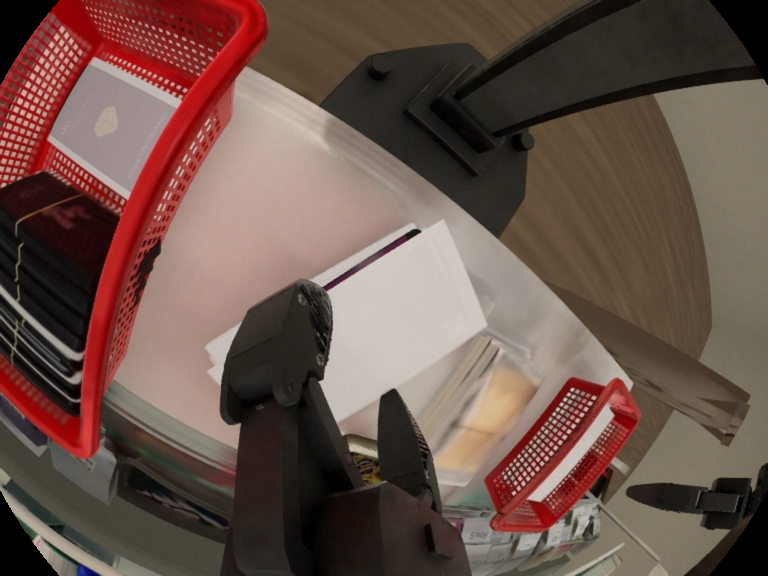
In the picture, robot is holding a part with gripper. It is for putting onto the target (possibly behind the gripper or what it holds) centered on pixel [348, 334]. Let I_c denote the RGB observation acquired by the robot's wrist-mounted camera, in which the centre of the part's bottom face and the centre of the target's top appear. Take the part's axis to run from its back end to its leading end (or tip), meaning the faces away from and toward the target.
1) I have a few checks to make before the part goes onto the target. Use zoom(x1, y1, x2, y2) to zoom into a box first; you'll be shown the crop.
zoom(210, 70, 610, 470)
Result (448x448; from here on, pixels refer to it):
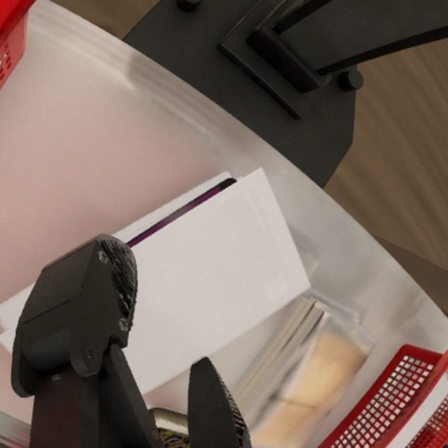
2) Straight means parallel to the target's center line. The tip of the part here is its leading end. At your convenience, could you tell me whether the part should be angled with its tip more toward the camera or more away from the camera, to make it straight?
Away
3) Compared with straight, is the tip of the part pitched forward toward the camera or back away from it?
The tip is pitched forward toward the camera.
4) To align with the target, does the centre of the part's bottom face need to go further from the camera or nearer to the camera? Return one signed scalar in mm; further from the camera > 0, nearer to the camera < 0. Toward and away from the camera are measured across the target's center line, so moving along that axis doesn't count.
-5
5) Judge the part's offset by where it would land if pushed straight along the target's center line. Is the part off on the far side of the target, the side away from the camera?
Yes
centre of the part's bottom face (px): (163,314)
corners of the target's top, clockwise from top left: (16,317), (234,173), (284,271), (89,397)
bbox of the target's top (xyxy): [16, 173, 284, 397]
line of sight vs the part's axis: 33°
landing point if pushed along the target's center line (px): (158,302)
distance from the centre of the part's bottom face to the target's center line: 5 mm
